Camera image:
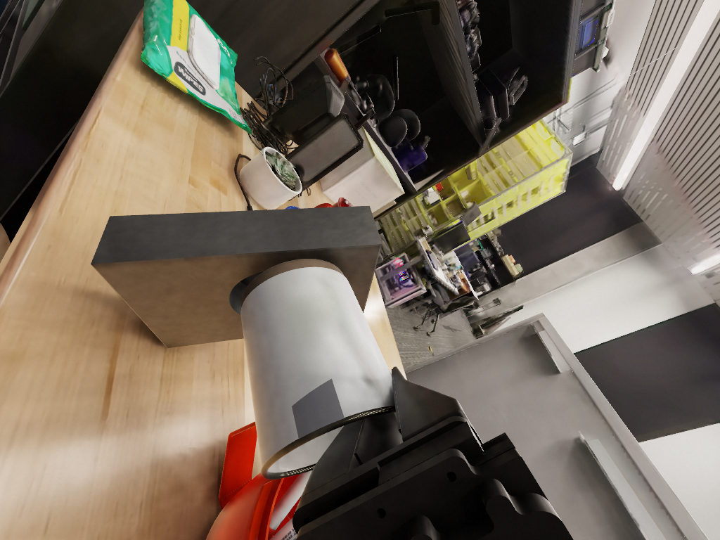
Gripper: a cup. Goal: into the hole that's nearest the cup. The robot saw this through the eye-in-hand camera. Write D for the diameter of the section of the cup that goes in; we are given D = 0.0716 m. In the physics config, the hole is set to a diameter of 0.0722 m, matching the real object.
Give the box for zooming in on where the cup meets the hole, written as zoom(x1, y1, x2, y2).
zoom(110, 150, 480, 520)
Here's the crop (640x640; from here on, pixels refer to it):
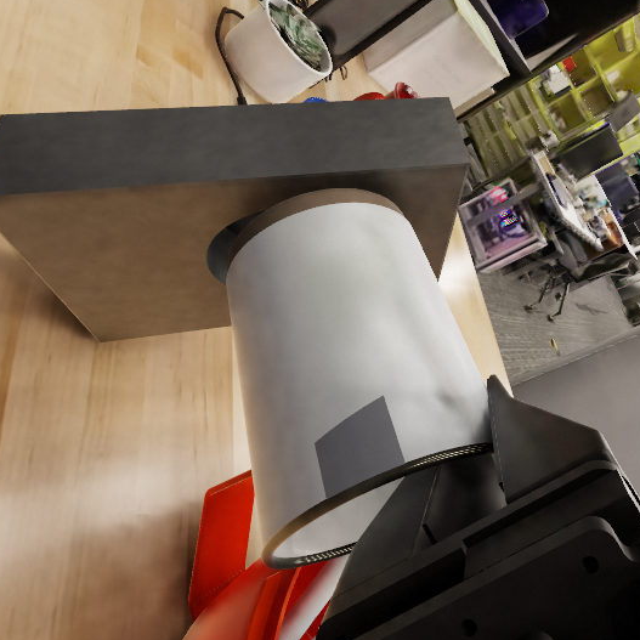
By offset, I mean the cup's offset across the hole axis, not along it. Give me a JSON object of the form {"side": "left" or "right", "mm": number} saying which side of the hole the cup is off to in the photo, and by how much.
{"side": "right", "mm": 9}
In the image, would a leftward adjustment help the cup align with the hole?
Yes
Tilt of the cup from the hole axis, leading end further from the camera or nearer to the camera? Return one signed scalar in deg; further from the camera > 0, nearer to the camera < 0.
+5
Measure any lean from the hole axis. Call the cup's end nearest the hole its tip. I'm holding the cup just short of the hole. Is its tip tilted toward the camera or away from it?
Away from the camera.
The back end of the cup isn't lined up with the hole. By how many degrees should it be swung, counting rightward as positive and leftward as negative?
-9°
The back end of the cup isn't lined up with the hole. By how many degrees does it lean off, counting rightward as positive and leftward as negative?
+9°
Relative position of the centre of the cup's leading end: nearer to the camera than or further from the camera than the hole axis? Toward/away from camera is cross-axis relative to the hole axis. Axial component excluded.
nearer
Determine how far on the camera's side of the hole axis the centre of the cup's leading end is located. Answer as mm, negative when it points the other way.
+20
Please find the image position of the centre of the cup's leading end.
[320, 247]
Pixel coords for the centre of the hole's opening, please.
[298, 257]
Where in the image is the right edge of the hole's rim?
[383, 249]
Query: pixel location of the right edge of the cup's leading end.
[403, 229]
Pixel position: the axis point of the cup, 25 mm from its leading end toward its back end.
[336, 300]
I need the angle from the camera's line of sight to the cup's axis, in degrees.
53
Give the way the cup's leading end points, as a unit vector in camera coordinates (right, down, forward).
[-0.36, -0.72, 0.60]
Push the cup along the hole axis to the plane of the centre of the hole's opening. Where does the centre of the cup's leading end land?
[318, 228]
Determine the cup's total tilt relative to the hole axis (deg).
10
